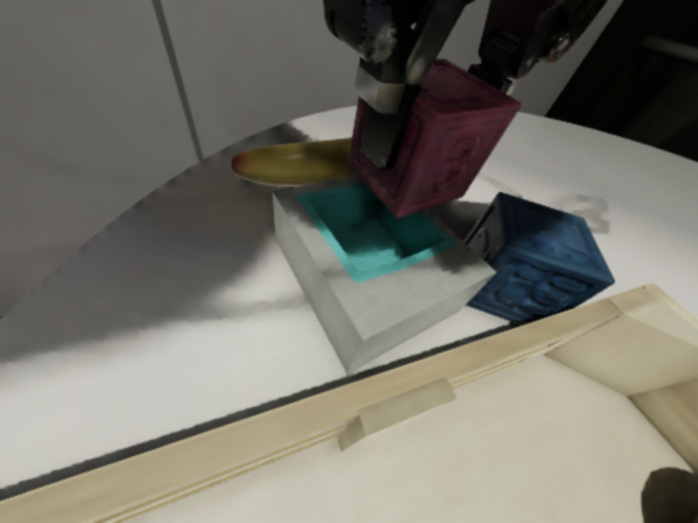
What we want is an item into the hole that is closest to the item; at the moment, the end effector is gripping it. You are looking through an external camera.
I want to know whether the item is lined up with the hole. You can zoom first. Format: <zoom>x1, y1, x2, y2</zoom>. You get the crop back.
<zoom>240, 60, 590, 410</zoom>
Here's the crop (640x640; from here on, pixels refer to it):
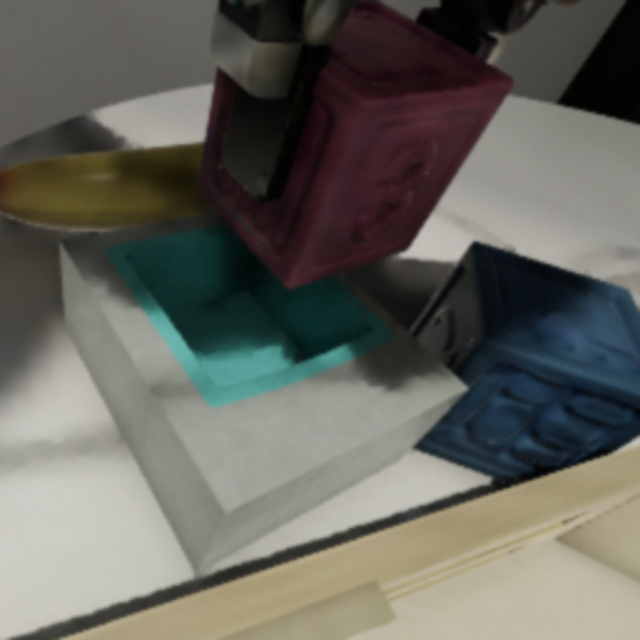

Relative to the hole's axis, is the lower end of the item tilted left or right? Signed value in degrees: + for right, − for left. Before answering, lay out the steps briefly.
Lower end at (300, 220)
50 mm back along its center line: (365, 54)
If it were straight, that would be at (363, 49)
The difference has a component of 3.2 px right
At about 3.98 px/mm, that's 3.2 / 3.98 = 0.8 mm
Its upper end leans asin(0.8 / 50) = 1° that way, so its lower end points left
So: -1

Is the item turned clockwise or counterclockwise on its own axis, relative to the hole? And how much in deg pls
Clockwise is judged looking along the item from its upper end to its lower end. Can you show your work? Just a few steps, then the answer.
Across its lower end, its midline runs from (256, 177) to (351, 271)
Matched to the hole, that would run from (257, 176) to (350, 272)
So it's rolled about 1° counterclockwise
So: 1 degree counterclockwise

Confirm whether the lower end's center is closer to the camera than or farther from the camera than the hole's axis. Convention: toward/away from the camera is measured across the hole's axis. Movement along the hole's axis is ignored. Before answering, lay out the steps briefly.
Lower end at (300, 220), hole at (248, 293)
Gap along the axis ≈ 9.7 mm
Pushed straight in, it lands at (291, 245)
Its miss has a component of 58.6 px farther from the camera
Scale that way ≈ 1.78 px/mm
Offset = 58.6 / 1.78 = 32.9 mm
So: Farther

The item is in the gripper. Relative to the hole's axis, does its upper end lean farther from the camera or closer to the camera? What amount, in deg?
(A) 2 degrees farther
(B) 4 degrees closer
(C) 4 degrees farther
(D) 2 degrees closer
B

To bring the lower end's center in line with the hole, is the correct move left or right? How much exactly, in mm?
8.3 mm left

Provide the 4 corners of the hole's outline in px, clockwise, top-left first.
(122, 254), (267, 224), (378, 333), (220, 392)

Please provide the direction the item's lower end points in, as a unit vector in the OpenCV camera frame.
[-0.16, 0.59, 0.79]

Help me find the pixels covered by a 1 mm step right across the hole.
3.3
